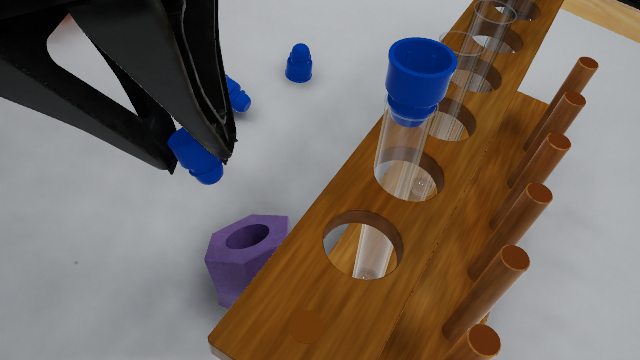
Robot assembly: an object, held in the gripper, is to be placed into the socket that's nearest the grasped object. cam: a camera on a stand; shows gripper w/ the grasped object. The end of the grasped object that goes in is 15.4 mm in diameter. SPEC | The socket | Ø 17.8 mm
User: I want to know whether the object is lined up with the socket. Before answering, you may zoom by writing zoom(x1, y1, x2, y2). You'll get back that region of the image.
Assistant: zoom(110, 50, 330, 270)
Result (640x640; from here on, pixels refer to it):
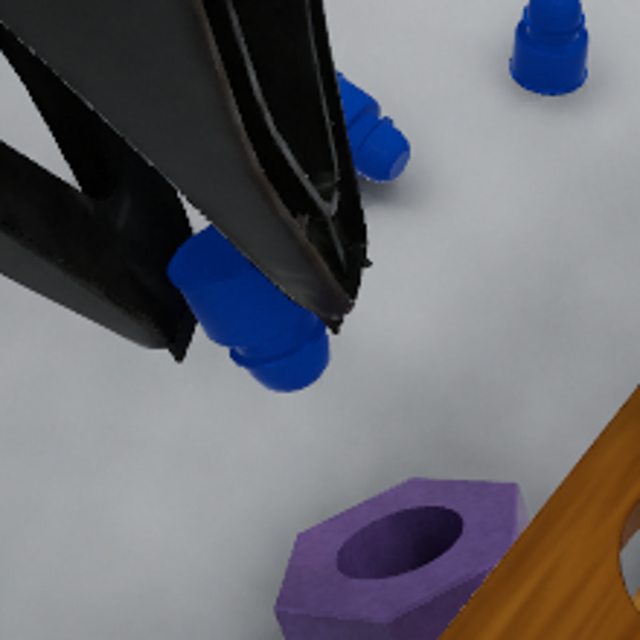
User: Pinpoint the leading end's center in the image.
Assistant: (299, 375)
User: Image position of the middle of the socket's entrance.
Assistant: (399, 541)
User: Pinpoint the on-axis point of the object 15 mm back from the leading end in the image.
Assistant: (250, 279)
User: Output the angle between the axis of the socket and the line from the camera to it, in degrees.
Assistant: 63
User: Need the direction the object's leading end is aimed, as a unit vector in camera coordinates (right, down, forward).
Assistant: [0.27, 0.77, 0.57]
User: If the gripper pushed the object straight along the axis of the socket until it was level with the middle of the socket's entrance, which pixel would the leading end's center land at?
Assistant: (366, 556)
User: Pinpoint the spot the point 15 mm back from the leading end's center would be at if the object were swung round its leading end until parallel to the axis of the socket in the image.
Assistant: (259, 266)
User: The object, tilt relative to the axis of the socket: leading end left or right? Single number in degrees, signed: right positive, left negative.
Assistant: 6
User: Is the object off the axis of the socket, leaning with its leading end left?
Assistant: No
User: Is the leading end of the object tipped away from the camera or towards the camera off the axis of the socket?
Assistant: Away
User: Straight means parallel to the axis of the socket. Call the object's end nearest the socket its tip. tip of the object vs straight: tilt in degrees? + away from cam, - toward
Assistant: +11°
